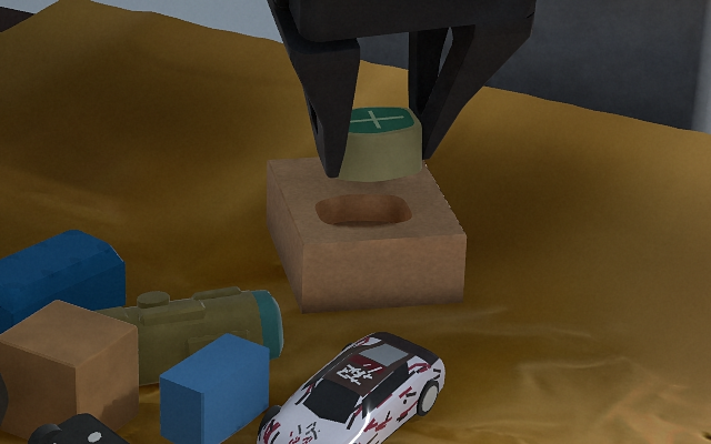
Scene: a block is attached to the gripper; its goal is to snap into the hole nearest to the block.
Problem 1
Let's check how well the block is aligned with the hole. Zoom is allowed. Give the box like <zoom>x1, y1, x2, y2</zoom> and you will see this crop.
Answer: <zoom>260, 60, 470, 270</zoom>
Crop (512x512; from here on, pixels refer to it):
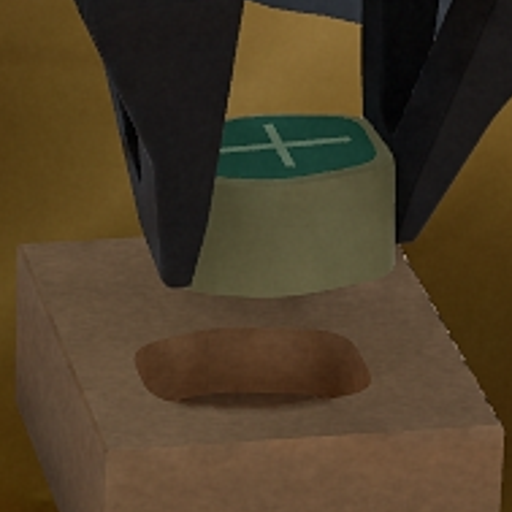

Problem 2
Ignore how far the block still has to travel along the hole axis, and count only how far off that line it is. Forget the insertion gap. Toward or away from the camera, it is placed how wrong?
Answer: Too far away from the camera

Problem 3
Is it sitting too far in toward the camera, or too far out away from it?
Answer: Too far out away from it

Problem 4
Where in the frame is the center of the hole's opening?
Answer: (251, 367)

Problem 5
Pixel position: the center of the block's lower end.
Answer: (276, 257)

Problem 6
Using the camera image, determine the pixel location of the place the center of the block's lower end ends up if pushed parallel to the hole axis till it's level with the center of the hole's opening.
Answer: (272, 359)

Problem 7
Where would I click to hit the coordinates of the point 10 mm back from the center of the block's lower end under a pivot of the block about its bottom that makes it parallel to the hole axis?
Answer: (279, 188)

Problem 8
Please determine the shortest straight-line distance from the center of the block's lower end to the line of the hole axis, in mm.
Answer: 4
